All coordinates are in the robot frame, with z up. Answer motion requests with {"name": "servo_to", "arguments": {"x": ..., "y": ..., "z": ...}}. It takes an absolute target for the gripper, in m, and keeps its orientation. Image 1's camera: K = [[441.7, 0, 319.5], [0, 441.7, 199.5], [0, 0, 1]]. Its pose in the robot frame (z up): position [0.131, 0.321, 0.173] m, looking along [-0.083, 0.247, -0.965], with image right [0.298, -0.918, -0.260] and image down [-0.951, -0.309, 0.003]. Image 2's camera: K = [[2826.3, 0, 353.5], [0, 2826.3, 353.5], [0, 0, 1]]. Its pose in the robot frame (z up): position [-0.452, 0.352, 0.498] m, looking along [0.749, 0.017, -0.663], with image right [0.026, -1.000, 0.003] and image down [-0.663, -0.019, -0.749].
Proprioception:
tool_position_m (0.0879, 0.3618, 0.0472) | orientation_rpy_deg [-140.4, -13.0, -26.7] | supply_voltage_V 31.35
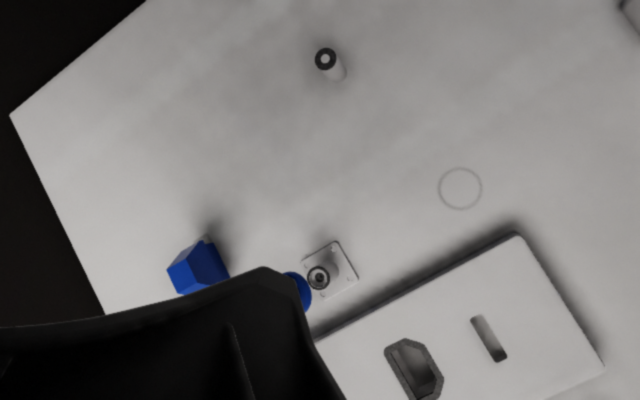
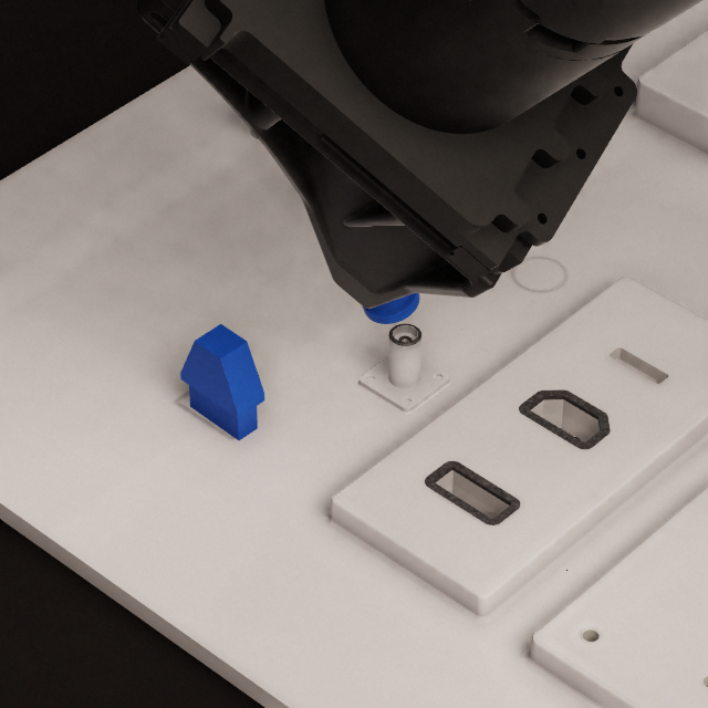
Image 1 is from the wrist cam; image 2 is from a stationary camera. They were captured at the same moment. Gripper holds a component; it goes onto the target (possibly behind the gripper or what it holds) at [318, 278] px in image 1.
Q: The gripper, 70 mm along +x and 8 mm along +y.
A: {"name": "servo_to", "arguments": {"x": 0.1579, "y": 0.3698, "z": 0.0472}}
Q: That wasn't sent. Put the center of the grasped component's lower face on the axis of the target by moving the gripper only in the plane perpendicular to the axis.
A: {"name": "servo_to", "arguments": {"x": 0.0919, "y": 0.3583, "z": 0.0472}}
